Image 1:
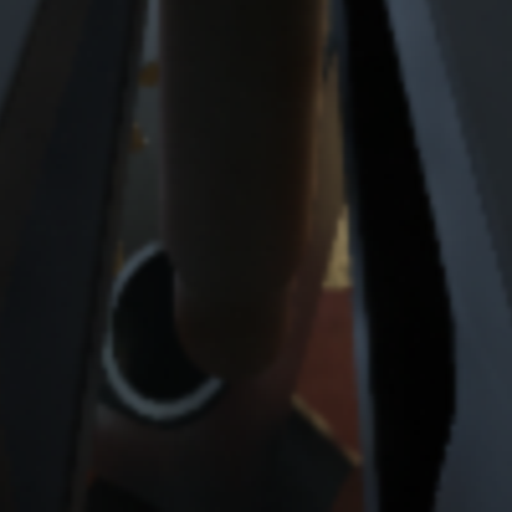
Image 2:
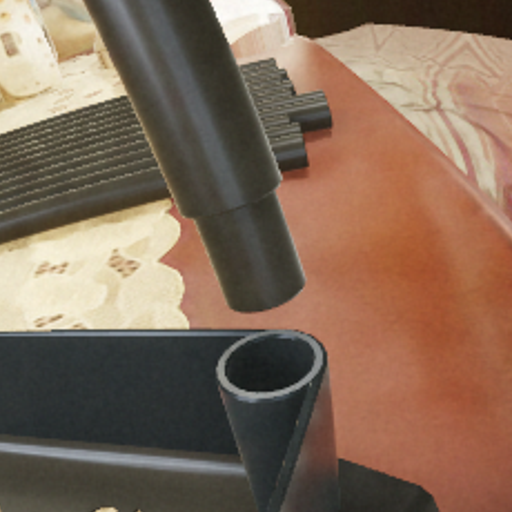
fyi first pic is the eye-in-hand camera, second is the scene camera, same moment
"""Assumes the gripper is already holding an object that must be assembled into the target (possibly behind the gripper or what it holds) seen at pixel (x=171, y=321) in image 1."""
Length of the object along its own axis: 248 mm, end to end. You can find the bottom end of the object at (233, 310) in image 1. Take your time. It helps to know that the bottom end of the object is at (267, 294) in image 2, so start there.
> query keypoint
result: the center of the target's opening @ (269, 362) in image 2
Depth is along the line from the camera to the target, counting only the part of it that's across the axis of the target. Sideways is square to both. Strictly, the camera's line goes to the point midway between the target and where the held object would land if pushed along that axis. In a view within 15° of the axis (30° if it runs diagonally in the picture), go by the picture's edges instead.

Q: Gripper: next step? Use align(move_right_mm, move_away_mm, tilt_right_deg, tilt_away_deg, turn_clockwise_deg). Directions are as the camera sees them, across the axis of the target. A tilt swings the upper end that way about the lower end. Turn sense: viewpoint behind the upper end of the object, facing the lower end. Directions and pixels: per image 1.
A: align(-6.9, 5.6, -11, -1, 0)
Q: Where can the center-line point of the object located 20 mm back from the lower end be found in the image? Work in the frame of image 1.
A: (236, 198)
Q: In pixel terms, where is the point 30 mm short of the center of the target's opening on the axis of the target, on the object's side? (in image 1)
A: (123, 190)
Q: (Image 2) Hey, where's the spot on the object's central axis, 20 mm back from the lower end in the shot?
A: (224, 179)
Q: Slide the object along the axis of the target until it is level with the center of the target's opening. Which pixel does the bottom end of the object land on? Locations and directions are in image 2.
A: (275, 328)
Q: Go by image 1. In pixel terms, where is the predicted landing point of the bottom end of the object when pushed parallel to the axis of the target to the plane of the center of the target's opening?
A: (242, 338)
